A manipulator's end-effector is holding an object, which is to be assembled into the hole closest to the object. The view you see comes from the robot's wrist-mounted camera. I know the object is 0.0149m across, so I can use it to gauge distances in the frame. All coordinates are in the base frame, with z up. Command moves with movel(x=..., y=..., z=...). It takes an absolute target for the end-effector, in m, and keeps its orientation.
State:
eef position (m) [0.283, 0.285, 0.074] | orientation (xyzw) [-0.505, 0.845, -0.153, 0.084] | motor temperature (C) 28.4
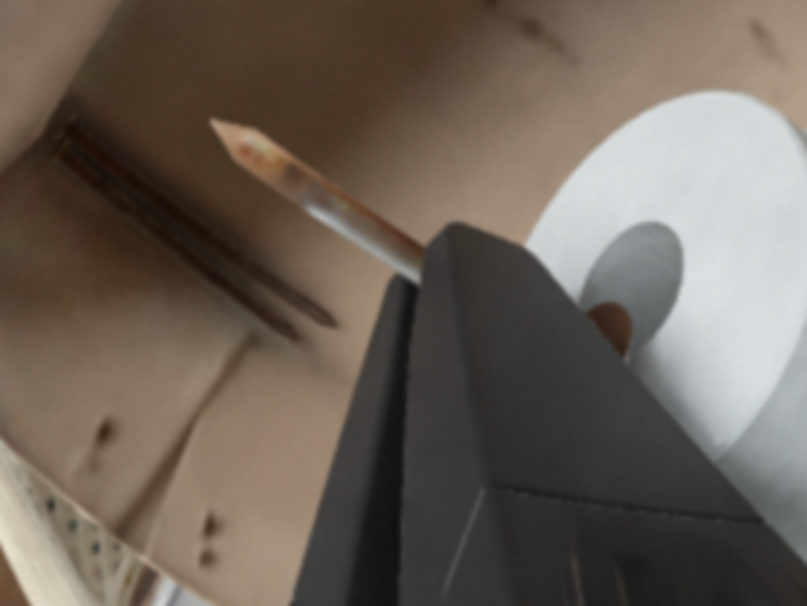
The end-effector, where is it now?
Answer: [0.283, 0.285, 0.074]
